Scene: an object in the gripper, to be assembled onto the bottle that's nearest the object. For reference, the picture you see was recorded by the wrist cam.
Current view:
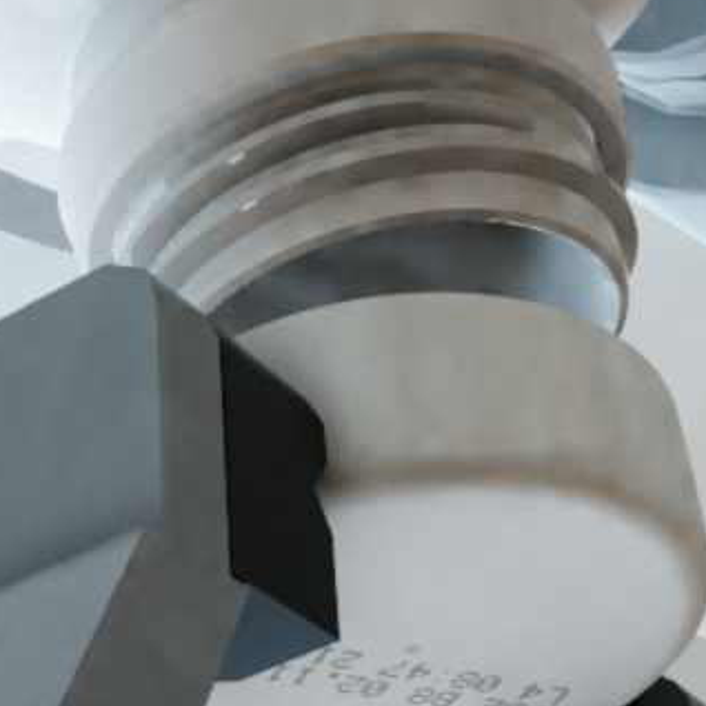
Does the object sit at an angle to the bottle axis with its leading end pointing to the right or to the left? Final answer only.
Right
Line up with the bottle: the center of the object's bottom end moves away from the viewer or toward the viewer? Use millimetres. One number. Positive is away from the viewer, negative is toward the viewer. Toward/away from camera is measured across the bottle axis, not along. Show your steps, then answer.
Leading end at [390, 482], bottle at [396, 359]
Gap along the axis ≈ 8.8 mm
Pushed straight on, it lands at [361, 369]
Its miss has a component of 1.0 px away from the viewer
Scale that way ≈ 7.47 px/mm
Offset = 1.0 / 7.47 = 0.1 mm
Answer: -0.1
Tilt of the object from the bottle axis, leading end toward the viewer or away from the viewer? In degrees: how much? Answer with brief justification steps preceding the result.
Leading end at [390, 482]
10 mm back along its center line: [411, 610]
If it were straight, that would be at [424, 618]
The difference has a component of 8.9 px toward the viewer
At about 6.17 px/mm, that's 8.9 / 6.17 = 1.4 mm
Its rear end leans asin(1.4 / 10) = 8° that way, so its leading end points away from the viewer
Answer: 8 degrees away
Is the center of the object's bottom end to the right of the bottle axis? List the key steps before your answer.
Leading end at [390, 482], bottle at [396, 359]
Gap along the axis ≈ 8.8 mm
Pushed straight on, it lands at [361, 369]
Its miss has a component of 36.3 px to the left
Scale that way ≈ 14.84 px/mm
Offset = 36.3 / 14.84 = 2.4 mm
Answer: No
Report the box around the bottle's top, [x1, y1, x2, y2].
[149, 209, 633, 481]
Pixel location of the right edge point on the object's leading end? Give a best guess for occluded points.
[678, 424]
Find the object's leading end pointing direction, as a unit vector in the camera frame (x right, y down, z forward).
[-0.16, -0.82, 0.55]
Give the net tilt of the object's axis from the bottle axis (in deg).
9
